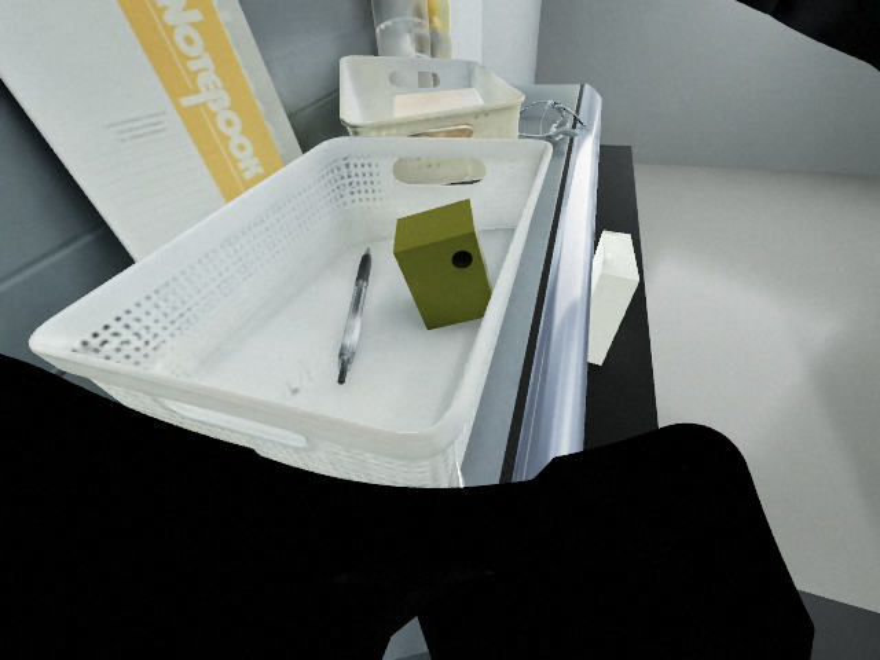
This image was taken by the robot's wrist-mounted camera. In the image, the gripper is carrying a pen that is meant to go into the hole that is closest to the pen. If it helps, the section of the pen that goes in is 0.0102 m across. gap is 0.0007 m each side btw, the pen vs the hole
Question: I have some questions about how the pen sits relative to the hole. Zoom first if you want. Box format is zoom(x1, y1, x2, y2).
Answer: zoom(280, 240, 600, 560)
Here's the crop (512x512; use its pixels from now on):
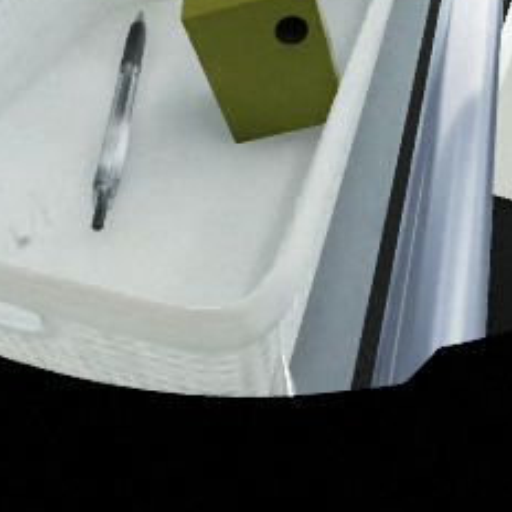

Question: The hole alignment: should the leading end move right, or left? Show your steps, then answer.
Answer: Leading end at (280, 355), hole at (291, 30)
Gap along the axis ≈ 116.0 mm
Pushed straight in, it lands at (265, 47)
Its miss has a component of 27.2 px left
Scale that way ≈ 2.88 px/mm
Offset = 27.2 / 2.88 = 9.4 mm
So: right

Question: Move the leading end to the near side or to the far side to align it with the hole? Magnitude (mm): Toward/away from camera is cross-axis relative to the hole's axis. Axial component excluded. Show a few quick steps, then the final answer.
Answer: Leading end at (280, 355), hole at (291, 30)
Gap along the axis ≈ 116.0 mm
Pushed straight in, it lands at (265, 47)
Its miss has a component of 14.7 px to the far side
Scale that way ≈ 2.41 px/mm
Offset = 14.7 / 2.41 = 6.1 mm
So: 6.1 mm to the near side
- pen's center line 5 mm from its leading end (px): (281, 377)
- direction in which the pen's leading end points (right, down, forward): [-0.02, -0.69, 0.72]
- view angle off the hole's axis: 34°
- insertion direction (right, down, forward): [-0.02, -0.69, 0.73]
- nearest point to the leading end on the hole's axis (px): (323, 338)
